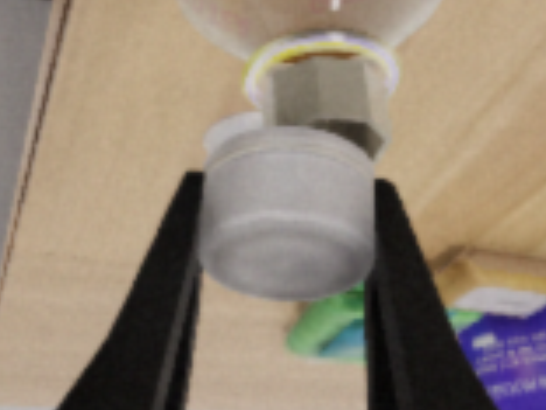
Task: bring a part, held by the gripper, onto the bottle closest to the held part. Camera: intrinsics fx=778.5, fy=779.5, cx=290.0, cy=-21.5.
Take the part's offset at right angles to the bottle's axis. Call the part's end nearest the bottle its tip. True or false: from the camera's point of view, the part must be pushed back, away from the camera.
True
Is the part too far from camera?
No
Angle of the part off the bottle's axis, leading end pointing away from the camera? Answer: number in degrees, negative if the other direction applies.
5
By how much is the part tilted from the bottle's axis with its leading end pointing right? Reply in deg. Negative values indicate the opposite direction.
4
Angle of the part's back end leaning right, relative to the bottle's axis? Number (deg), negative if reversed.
-4
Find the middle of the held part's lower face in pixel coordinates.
[288, 177]
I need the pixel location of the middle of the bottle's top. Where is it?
[328, 147]
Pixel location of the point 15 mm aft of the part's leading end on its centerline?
[286, 259]
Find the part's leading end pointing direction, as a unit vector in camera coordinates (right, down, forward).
[0.03, -0.69, 0.72]
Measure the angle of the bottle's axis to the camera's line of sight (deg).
61 deg
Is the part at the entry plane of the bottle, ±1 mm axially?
no
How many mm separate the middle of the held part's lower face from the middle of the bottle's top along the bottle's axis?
8.1 mm
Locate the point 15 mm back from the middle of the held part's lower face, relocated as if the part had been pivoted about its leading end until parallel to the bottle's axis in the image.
[293, 262]
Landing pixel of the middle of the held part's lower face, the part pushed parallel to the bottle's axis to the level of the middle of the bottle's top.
[286, 135]
